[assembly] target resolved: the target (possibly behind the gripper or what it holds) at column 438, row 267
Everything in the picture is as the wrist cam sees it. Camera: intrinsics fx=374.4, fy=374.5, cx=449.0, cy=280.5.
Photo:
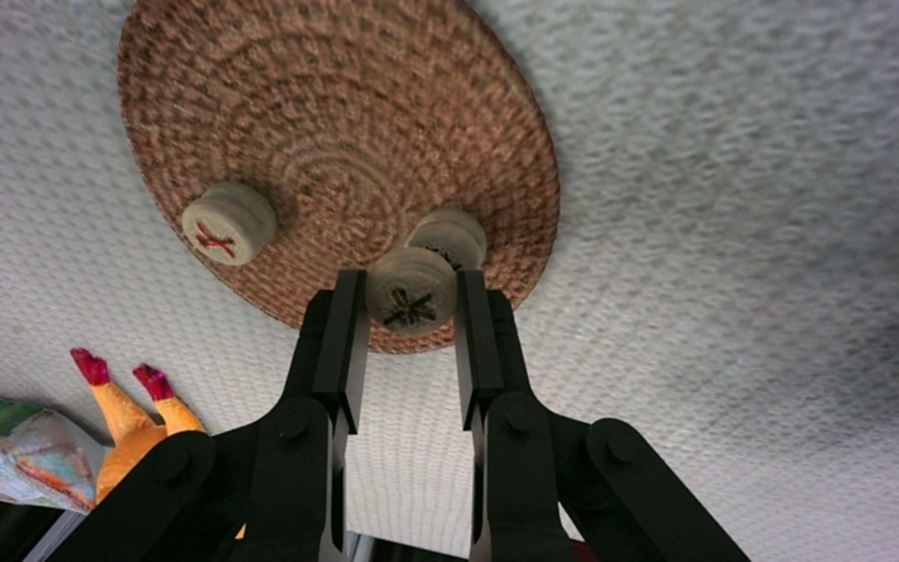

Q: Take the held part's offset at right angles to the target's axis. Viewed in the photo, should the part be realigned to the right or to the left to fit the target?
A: Right
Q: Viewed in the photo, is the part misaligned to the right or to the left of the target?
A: Left
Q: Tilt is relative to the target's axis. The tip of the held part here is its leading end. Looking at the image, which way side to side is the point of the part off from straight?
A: Left
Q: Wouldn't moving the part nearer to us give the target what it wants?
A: No
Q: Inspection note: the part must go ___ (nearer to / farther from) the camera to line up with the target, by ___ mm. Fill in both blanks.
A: Farther from, 2.7 mm
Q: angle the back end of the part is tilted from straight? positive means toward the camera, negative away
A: +13°
